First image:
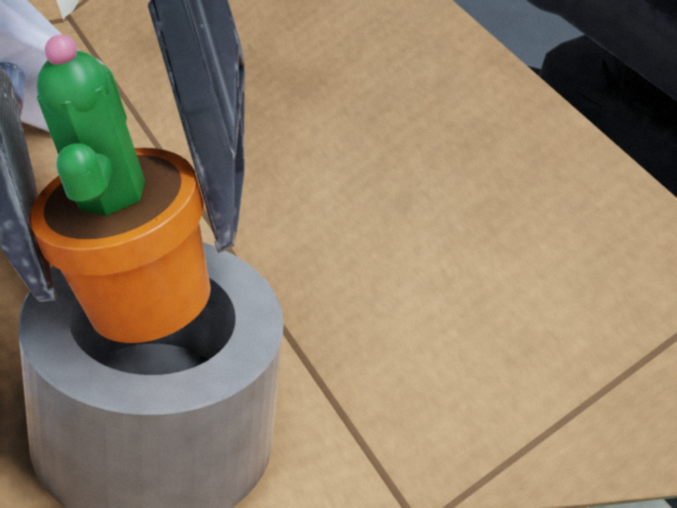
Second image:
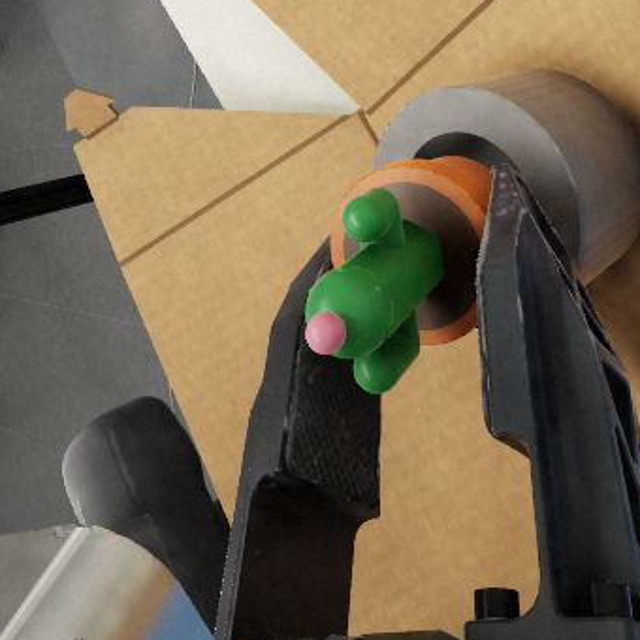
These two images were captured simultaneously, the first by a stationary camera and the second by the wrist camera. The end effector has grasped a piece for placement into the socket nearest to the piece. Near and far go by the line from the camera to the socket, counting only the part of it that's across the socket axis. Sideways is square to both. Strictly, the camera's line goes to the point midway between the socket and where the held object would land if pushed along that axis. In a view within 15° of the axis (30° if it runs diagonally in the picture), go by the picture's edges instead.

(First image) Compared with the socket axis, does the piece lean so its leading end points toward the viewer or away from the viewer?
Toward
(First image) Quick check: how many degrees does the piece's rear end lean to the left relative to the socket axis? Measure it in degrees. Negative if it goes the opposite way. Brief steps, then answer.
Leading end at [150, 301]
50 mm back along its center line: [81, 108]
If it were straight, that would be at [150, 109]
The difference has a component of 69.4 px to the left
At about 5.22 px/mm, that's 69.4 / 5.22 = 13.3 mm
Its rear end leans asin(13.3 / 50) = 15° that way, so its leading end points to the right
=> 15
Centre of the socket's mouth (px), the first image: [153, 316]
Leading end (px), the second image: [457, 214]
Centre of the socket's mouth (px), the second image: [465, 209]
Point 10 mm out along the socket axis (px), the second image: [440, 220]
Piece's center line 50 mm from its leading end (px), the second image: [363, 298]
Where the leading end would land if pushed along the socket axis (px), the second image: [467, 209]
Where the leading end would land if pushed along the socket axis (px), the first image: [150, 315]
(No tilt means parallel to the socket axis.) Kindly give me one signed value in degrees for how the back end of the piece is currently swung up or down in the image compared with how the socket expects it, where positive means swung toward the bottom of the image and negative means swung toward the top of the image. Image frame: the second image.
+7°
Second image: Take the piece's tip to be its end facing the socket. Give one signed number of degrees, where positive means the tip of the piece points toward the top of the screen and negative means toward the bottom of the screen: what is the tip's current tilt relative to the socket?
7
